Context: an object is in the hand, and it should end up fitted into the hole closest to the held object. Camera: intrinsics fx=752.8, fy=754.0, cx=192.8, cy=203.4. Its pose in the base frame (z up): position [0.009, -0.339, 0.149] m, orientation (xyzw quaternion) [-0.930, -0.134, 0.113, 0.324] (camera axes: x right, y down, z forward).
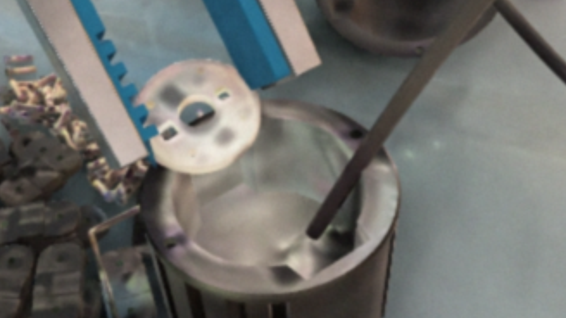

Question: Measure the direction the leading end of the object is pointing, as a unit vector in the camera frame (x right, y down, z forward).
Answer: [0.08, 0.42, 0.91]

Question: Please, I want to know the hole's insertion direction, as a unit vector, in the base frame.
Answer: [0.00, 0.00, -1.00]

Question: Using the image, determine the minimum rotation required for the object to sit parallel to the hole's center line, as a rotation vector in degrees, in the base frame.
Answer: [-13, -7, 0]

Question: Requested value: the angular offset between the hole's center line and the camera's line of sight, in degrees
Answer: 41°

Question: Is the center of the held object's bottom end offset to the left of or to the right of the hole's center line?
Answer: Left

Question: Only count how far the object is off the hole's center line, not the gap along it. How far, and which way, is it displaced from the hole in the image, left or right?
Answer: 12.0 mm left

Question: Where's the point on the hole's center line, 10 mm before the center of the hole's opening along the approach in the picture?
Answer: (264, 150)

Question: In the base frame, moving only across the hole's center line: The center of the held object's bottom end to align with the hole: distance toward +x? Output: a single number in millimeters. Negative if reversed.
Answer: 17.2

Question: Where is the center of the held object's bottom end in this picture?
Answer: (197, 117)

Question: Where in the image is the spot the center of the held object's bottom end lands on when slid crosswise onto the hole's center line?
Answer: (265, 168)

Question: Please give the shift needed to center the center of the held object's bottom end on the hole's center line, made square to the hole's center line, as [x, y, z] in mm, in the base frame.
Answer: [17.2, -10.4, 0.0]

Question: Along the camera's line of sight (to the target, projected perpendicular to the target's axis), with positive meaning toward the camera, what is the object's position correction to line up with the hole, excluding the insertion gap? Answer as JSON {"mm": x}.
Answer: {"mm": 16.2}

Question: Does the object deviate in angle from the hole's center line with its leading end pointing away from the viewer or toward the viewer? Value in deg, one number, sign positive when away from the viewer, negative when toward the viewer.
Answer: 15

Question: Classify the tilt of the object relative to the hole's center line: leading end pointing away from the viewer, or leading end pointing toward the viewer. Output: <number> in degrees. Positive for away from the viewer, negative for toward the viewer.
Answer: 15

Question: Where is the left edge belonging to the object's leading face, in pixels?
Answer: (135, 125)

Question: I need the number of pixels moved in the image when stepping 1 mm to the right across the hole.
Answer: 5.1

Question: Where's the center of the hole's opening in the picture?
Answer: (267, 186)
